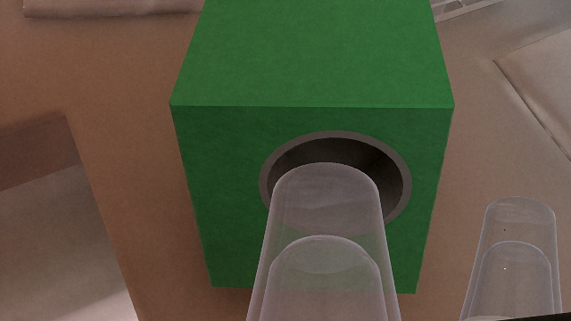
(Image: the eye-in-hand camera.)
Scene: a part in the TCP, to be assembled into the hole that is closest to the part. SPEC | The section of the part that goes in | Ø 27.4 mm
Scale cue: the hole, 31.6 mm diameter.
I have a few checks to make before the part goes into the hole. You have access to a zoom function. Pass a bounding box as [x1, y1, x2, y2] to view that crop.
[200, 50, 450, 300]
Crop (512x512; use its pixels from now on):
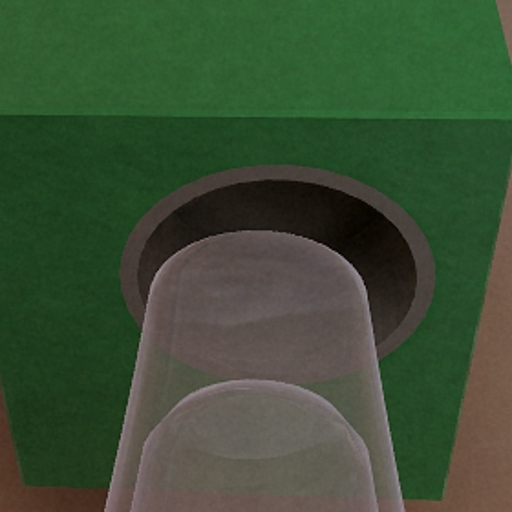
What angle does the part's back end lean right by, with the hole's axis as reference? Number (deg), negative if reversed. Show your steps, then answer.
Leading end at x=257, y=298
20 mm back along its center line: x=255, y=451
If it were straight, that would be at x=254, y=443
The difference has a component of 1.1 px right
At about 9.99 px/mm, that's 1.1 / 9.99 = 0.1 mm
Its back end leans asin(0.1 / 20) = 0° that way
Answer: 0
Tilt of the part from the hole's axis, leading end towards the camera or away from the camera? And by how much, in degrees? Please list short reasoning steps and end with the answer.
Leading end at x=257, y=298
20 mm back along its center line: x=255, y=451
If it were straight, that would be at x=254, y=443
The difference has a component of 8.5 px away from the camera
At about 5.99 px/mm, that's 8.5 / 5.99 = 1.4 mm
Its back end leans asin(1.4 / 20) = 4° that way, so its leading end points towards the camera
Answer: towards, 4 deg
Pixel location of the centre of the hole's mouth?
x=275, y=285
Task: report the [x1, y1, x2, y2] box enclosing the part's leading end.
[150, 223, 367, 362]
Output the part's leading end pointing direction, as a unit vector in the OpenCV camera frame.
[0.06, -0.73, 0.68]
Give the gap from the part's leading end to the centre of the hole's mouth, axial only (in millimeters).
2.2 mm
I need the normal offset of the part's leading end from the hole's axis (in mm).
2.0 mm
